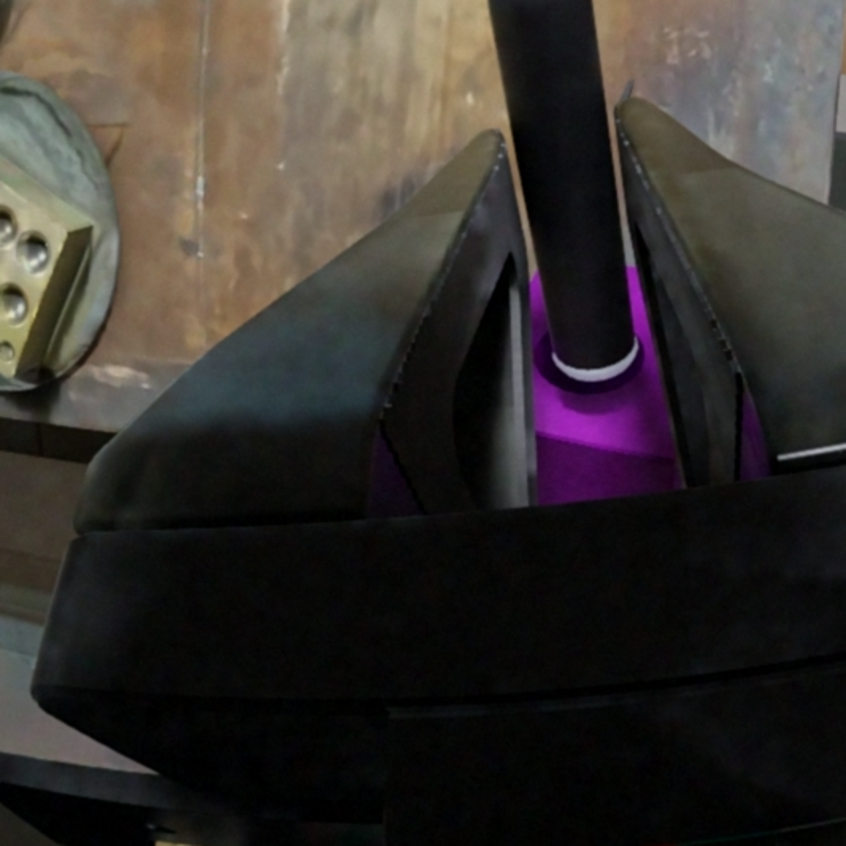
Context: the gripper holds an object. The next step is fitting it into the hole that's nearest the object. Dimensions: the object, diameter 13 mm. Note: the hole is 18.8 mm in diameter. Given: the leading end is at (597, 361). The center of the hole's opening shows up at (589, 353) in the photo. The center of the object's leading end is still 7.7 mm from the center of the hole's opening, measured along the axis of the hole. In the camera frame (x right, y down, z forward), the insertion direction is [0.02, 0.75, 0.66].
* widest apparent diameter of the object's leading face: 78 px
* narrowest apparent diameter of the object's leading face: 49 px
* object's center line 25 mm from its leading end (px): (575, 222)
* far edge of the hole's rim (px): (588, 316)
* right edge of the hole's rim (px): (645, 352)
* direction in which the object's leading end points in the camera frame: [0.12, 0.80, 0.58]
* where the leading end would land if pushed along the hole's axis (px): (598, 394)
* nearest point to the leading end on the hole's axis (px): (588, 320)

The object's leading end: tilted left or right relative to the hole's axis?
right

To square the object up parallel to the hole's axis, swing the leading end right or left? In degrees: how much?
6° left

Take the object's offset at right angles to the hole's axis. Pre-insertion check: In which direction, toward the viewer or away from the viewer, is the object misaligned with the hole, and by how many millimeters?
Toward the viewer, 9.6 mm

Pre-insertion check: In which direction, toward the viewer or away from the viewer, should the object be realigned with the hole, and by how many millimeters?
Away from the viewer, 9.6 mm

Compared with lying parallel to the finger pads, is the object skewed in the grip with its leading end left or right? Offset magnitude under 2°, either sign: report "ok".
ok

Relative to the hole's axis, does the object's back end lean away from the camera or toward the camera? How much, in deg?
5° away

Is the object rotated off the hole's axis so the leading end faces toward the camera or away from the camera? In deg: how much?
5° toward
